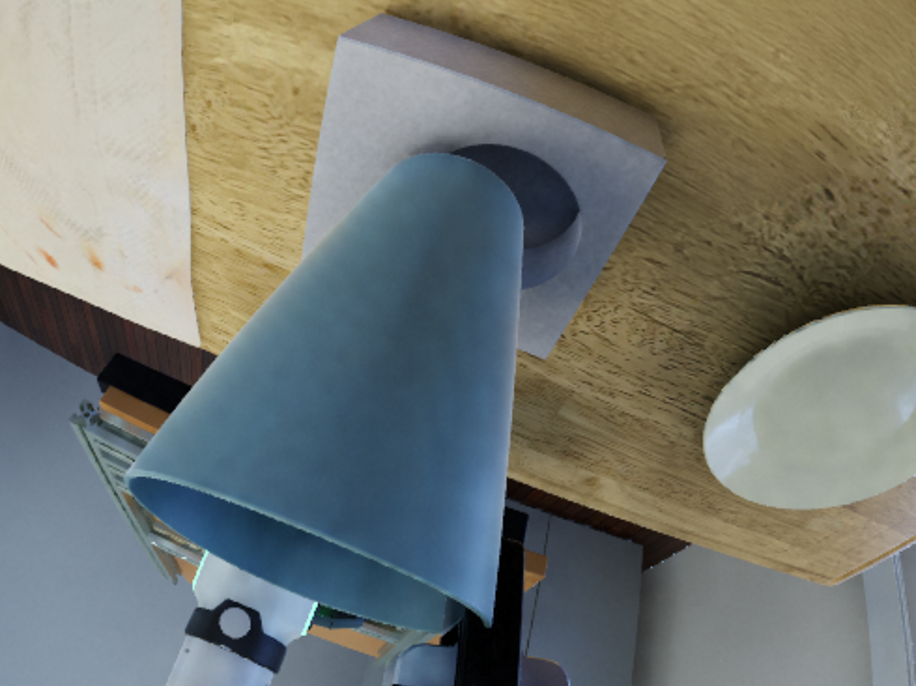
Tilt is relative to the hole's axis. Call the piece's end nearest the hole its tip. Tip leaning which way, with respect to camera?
Toward the camera.

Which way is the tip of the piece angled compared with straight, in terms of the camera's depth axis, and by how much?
Toward the camera, 8°

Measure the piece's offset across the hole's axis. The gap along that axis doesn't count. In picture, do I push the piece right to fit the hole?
Yes
